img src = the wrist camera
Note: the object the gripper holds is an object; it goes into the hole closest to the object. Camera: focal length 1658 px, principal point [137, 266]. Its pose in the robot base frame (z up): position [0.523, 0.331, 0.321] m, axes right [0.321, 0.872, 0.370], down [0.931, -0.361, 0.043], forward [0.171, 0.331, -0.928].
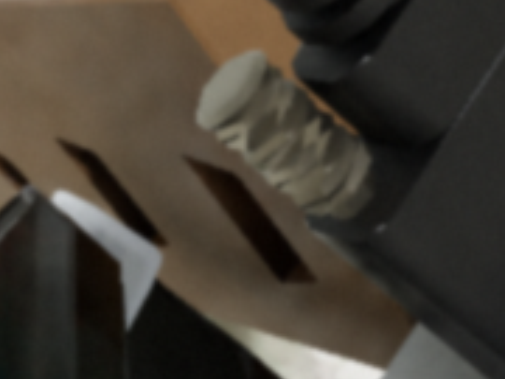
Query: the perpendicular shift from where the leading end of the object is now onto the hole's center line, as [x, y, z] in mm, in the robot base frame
[0.2, 0.1, -9.8]
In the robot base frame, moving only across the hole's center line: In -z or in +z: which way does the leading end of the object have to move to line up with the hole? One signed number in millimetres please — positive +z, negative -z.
-9.8
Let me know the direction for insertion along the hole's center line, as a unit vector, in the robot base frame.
[-0.38, 0.92, 0.00]
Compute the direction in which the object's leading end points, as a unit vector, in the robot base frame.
[-0.64, 0.76, -0.13]
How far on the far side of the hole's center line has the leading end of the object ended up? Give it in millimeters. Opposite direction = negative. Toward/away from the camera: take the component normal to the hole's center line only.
-9.5
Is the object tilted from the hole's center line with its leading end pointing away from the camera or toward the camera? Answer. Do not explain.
Away
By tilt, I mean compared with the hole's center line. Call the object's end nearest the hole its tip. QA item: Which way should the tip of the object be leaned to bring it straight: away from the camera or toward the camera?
The tip should be leaned 2.9° toward the camera.
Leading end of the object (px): [119, 218]
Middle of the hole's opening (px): [115, 196]
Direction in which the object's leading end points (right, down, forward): [0.41, -0.87, 0.26]
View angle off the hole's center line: 74.9°
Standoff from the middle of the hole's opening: 4.3 mm
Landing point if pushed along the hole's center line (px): [142, 195]
